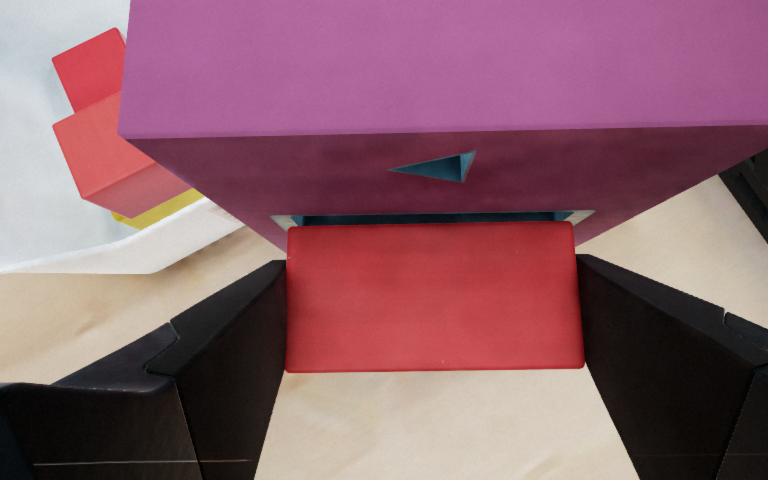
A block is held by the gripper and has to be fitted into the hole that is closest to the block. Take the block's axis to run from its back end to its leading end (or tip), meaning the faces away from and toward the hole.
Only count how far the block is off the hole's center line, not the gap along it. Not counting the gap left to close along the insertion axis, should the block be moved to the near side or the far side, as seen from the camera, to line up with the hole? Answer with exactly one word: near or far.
far
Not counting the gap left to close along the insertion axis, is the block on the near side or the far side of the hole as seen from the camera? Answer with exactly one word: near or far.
near
